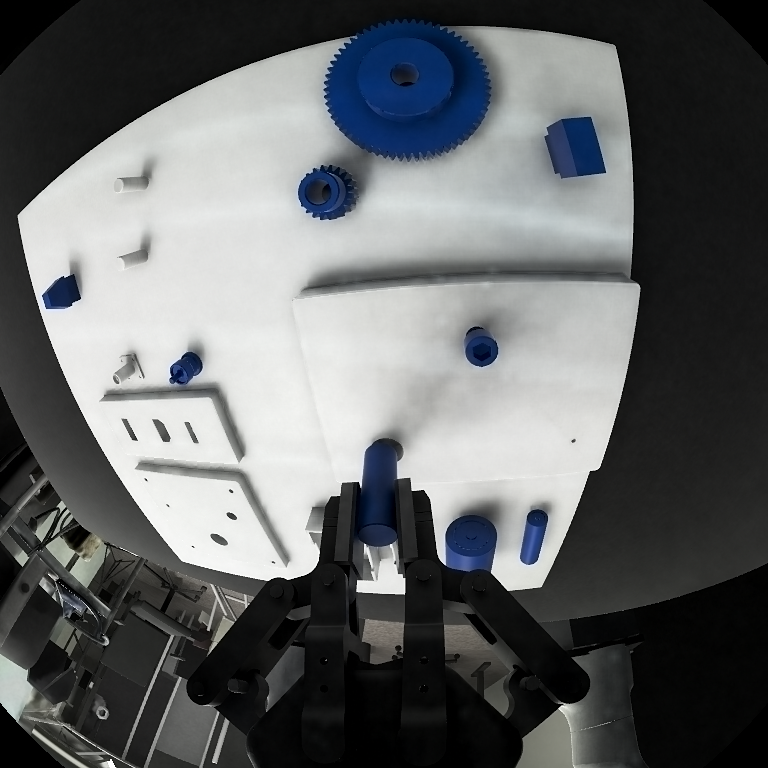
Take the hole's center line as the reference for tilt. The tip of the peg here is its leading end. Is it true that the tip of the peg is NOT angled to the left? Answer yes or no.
no

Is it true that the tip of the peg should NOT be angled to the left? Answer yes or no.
yes

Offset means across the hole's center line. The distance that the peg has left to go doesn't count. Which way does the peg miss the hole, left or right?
left

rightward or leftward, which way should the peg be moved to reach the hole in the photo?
rightward
